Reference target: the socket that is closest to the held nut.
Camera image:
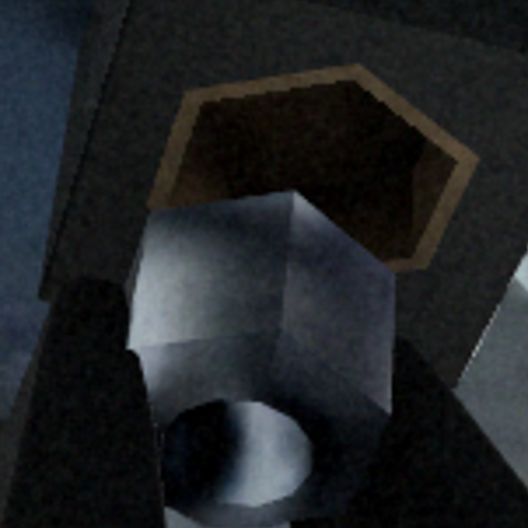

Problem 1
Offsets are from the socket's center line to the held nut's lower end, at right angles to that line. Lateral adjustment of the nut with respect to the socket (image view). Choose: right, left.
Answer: Right
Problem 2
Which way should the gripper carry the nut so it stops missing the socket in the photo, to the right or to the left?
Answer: It should carry it to the right.
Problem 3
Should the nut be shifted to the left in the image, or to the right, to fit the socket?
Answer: It should be shifted to the right.
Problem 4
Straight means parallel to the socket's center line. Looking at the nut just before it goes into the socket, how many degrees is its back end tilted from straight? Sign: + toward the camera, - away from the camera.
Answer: +5°
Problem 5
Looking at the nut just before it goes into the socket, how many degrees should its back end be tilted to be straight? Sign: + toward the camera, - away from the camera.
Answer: -5°
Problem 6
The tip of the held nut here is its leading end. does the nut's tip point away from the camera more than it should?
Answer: yes
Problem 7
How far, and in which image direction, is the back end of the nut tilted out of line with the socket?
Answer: 2° to the left
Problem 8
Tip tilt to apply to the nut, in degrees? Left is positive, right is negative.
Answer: +2°
